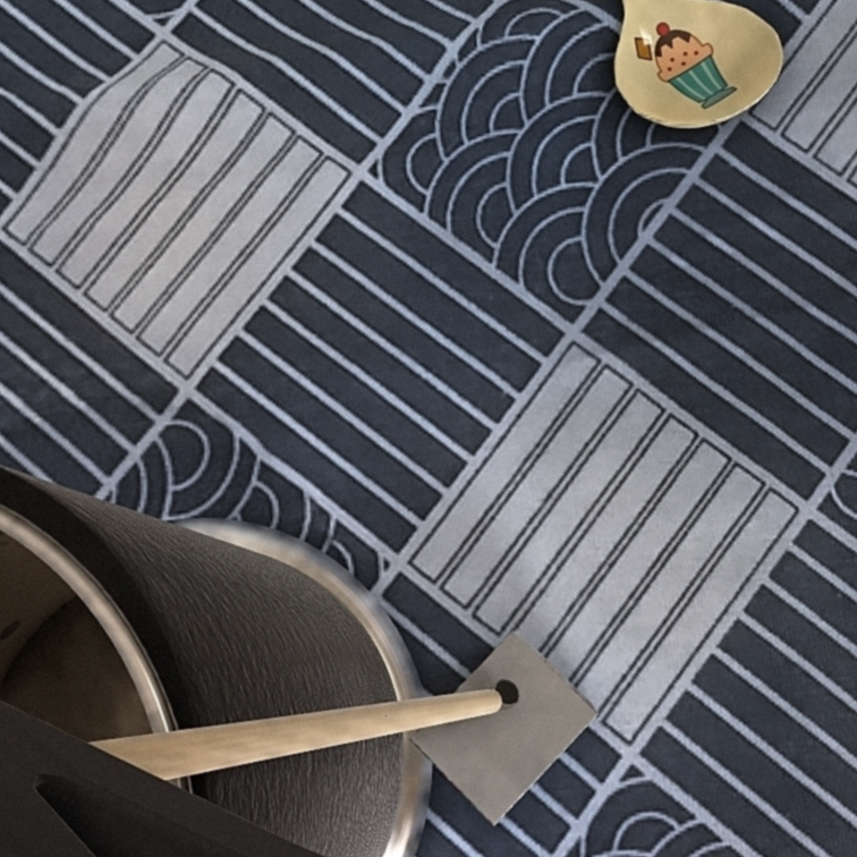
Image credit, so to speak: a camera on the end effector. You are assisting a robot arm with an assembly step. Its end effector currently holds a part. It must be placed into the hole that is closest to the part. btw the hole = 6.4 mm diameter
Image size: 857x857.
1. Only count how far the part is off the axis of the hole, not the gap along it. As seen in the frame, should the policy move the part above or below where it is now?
Above
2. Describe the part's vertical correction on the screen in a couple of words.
Move it up
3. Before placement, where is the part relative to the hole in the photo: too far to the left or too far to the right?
It's too far to the left.
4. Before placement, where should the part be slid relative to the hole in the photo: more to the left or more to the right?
It should be slid more to the right.
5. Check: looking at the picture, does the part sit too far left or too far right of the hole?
Too far left
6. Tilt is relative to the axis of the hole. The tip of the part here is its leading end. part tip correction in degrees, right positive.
-12
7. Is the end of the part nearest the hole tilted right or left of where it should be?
right
